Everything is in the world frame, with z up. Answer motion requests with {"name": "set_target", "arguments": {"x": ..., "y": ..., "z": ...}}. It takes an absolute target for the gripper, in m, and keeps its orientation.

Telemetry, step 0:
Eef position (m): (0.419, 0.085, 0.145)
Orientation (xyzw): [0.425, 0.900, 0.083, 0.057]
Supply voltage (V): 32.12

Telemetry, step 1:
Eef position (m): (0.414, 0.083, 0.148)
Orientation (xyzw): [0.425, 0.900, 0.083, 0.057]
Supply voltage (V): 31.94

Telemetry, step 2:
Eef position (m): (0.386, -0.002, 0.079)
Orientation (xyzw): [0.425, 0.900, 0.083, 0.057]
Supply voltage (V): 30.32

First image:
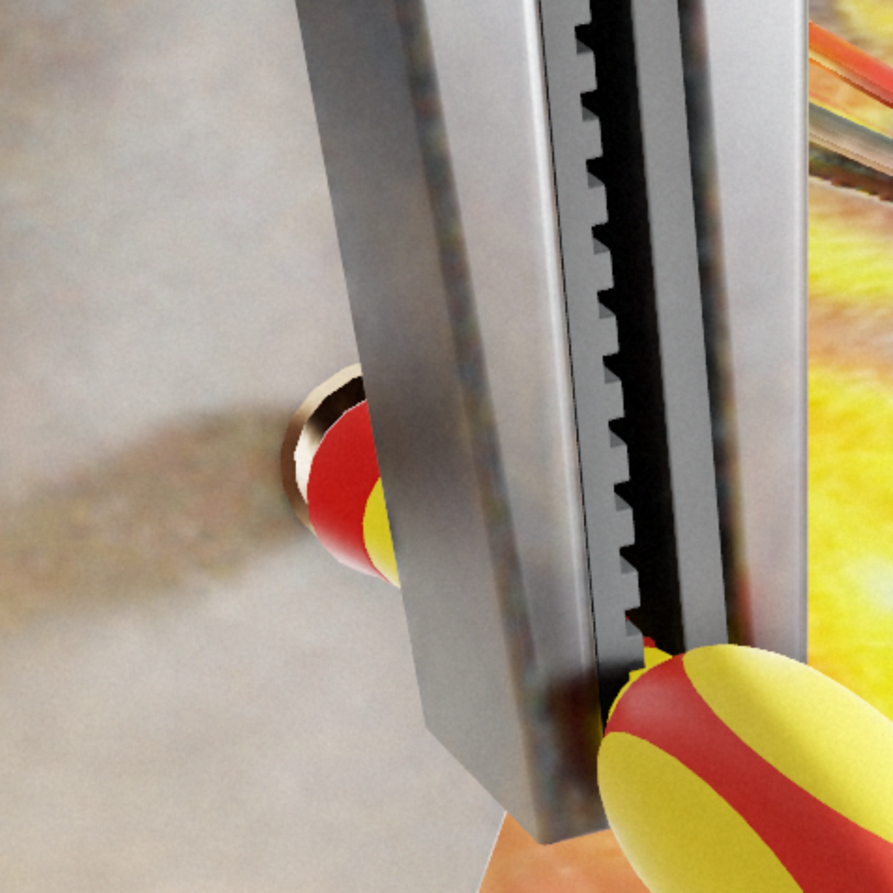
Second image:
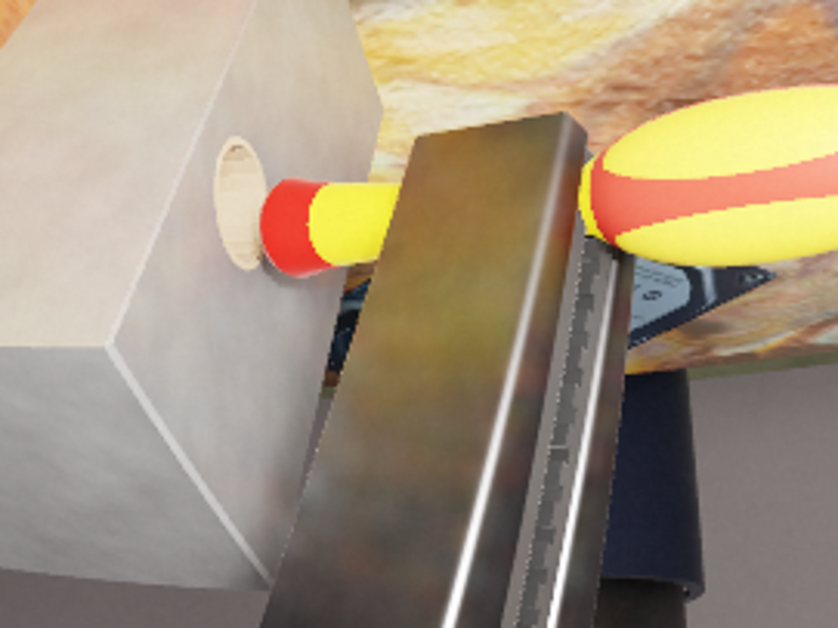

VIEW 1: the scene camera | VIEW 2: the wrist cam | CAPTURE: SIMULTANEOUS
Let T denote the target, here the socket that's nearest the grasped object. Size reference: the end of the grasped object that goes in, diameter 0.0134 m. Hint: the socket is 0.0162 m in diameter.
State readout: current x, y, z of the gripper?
(0.386, -0.002, 0.079)
